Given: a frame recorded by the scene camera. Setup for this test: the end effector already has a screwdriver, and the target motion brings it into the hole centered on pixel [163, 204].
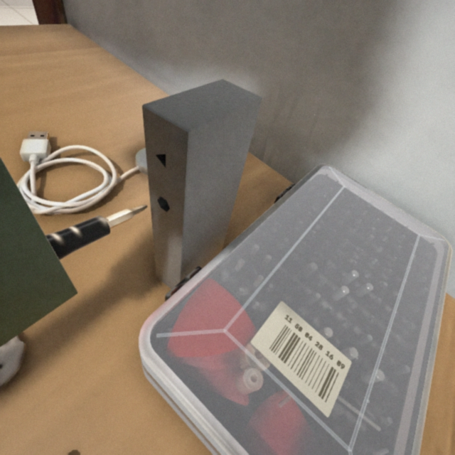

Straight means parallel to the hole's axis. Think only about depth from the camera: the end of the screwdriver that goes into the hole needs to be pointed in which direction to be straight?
Toward the camera

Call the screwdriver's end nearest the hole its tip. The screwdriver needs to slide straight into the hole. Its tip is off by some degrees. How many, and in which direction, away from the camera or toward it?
8.7 degrees, away from the camera.

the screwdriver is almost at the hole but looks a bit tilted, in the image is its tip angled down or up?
its tip is angled down.

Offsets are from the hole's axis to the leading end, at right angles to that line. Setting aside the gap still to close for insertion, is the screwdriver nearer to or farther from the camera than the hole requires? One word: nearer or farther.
farther

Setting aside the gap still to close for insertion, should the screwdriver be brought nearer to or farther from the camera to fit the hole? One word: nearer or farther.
nearer

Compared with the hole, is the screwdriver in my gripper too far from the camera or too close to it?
It's too far from the camera.

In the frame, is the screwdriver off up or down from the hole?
up

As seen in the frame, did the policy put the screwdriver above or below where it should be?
Above

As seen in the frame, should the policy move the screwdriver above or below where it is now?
Below
